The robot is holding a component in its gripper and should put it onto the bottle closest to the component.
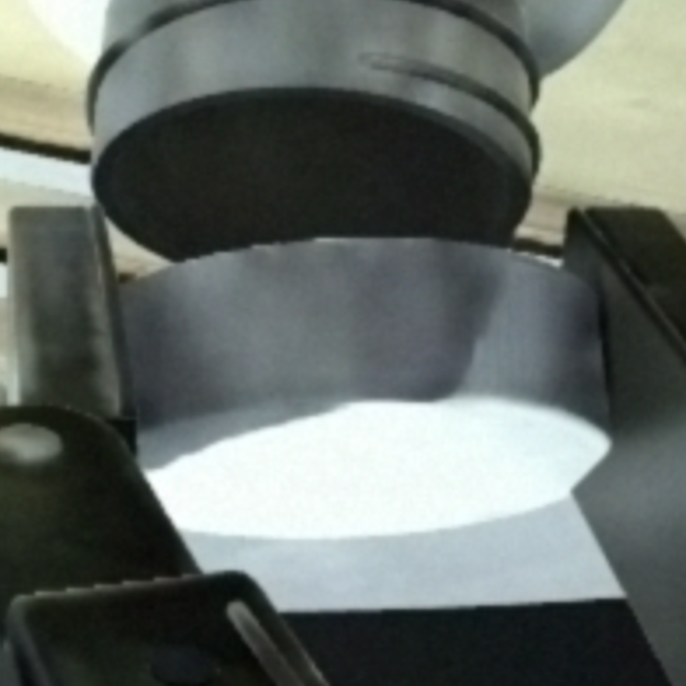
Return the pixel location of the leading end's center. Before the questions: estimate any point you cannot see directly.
(332, 330)
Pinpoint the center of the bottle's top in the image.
(307, 197)
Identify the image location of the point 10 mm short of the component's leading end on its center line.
(342, 458)
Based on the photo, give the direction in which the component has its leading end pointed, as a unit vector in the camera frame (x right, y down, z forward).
[0.00, -0.90, 0.44]
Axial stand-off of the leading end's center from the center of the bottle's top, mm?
11.6 mm
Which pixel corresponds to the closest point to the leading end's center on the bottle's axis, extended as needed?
(302, 329)
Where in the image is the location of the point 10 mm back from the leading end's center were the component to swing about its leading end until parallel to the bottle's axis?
(329, 453)
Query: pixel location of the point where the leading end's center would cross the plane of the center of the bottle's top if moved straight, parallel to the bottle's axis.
(336, 197)
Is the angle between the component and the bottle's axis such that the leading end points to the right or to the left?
Left
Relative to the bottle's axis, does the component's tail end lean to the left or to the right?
Right
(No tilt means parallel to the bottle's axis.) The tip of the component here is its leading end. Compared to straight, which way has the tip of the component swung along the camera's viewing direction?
Toward the camera
